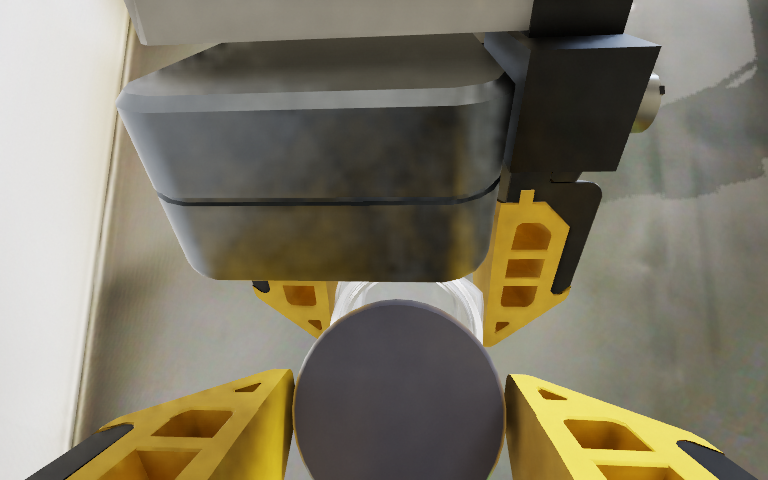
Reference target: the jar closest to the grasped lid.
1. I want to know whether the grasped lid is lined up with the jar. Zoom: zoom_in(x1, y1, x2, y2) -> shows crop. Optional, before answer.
zoom_in(170, 90, 560, 480)
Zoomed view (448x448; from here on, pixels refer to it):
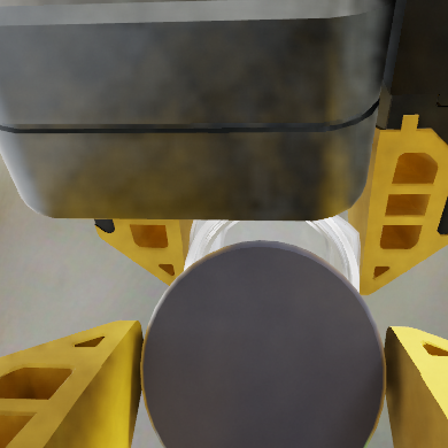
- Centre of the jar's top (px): (269,281)
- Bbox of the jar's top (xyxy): [182, 193, 359, 375]
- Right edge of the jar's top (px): (360,281)
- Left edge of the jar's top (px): (181,280)
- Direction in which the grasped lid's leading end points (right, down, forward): [0.07, 0.20, 0.98]
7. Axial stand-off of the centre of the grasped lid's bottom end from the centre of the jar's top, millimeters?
Hard to tell from nearly end-on: roughly 4 to 16 mm. A look from the side would help.
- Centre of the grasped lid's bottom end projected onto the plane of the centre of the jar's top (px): (263,345)
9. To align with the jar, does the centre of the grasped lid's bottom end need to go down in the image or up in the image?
Up
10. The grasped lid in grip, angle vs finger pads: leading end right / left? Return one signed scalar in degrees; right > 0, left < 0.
0
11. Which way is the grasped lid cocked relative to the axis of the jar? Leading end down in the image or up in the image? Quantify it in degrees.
Down, 3 deg
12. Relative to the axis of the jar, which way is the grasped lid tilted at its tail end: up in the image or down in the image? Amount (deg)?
Up, 3 deg
